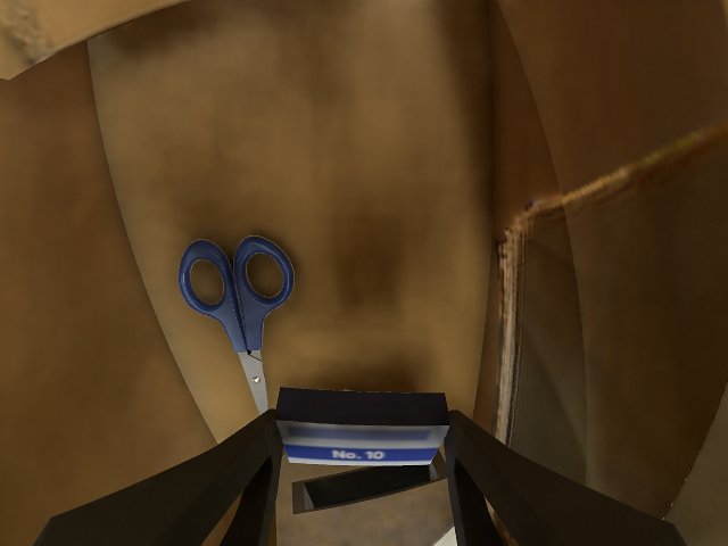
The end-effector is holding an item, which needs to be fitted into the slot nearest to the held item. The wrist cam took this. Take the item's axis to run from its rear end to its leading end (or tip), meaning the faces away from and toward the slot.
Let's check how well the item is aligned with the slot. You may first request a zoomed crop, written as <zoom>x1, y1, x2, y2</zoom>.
<zoom>230, 266, 510, 546</zoom>
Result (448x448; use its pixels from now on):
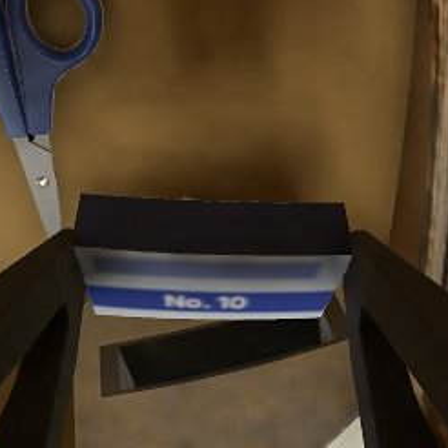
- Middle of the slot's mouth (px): [223, 346]
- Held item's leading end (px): [208, 294]
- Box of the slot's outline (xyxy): [117, 298, 335, 391]
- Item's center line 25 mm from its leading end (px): [214, 232]
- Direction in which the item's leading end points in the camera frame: [-0.05, 0.83, 0.56]
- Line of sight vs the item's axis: 29 degrees
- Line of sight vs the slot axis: 39 degrees
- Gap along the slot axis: 19.4 mm
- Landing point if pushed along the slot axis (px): [222, 346]

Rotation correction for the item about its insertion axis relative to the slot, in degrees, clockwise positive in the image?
-11

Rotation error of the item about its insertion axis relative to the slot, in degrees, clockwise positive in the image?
+11

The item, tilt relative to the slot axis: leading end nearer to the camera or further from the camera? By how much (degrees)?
Further, 17 degrees

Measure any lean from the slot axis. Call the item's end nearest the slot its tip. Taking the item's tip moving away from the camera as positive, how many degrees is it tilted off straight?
17°
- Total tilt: 19 degrees
